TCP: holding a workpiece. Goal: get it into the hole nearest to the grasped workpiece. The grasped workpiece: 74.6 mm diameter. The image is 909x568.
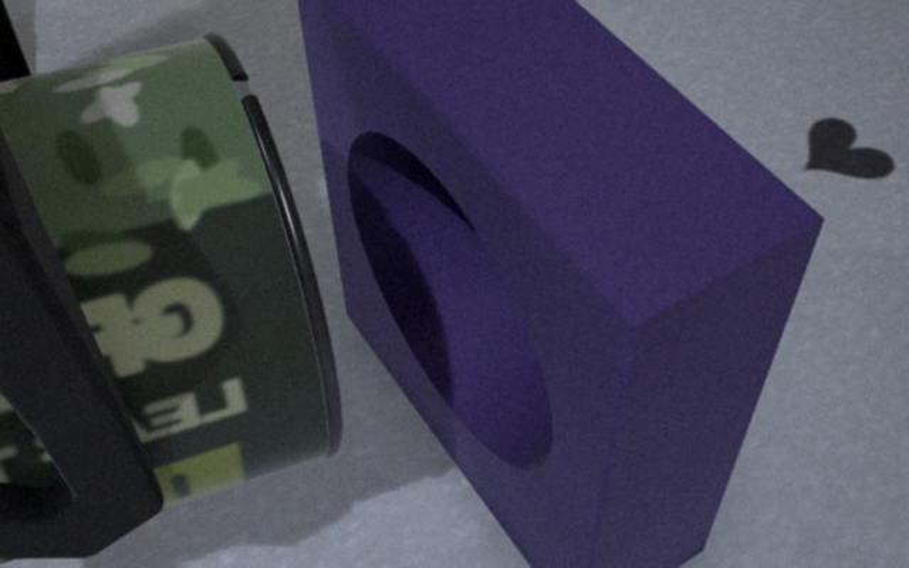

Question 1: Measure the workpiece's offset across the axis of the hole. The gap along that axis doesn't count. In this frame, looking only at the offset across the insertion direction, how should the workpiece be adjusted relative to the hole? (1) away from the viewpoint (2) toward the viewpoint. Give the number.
1
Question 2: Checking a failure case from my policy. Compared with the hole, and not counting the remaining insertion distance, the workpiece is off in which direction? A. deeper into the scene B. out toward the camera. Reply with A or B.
B
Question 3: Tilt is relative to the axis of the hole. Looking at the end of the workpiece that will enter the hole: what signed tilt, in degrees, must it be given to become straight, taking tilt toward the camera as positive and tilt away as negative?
-3.1°
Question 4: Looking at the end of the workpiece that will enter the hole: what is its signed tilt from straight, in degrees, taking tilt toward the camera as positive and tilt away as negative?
3.1°
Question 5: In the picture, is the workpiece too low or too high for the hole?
It's too high in the picture.
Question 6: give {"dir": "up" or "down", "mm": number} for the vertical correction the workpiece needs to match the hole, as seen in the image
{"dir": "down", "mm": 23.1}
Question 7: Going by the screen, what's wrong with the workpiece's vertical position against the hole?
It's high
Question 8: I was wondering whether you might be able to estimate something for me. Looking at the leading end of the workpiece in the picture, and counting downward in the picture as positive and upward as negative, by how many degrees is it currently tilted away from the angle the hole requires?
+10.4°
